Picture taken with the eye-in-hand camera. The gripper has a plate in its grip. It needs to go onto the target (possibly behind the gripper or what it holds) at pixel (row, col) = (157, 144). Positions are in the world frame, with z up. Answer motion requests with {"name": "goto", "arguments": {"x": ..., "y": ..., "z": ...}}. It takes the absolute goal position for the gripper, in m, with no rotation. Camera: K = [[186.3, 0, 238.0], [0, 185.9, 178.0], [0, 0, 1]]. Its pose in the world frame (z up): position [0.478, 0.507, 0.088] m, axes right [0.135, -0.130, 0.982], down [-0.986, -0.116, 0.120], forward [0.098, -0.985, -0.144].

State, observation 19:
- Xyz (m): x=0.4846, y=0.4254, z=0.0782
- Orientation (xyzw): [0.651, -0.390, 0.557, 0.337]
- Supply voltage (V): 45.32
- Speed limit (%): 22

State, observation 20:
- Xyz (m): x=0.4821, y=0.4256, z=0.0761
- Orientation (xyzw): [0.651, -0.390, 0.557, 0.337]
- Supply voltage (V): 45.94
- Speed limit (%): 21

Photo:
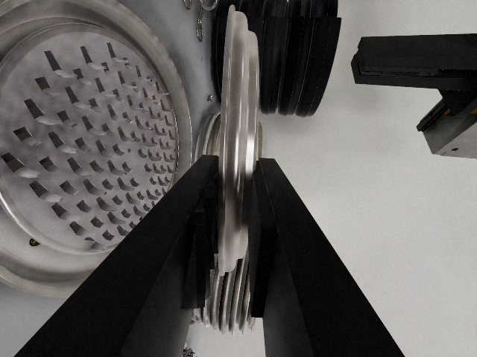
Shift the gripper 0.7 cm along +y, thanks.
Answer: {"name": "goto", "arguments": {"x": 0.4821, "y": 0.4326, "z": 0.0761}}
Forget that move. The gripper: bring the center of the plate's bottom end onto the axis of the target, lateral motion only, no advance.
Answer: {"name": "goto", "arguments": {"x": 0.4689, "y": 0.4487, "z": 0.0761}}
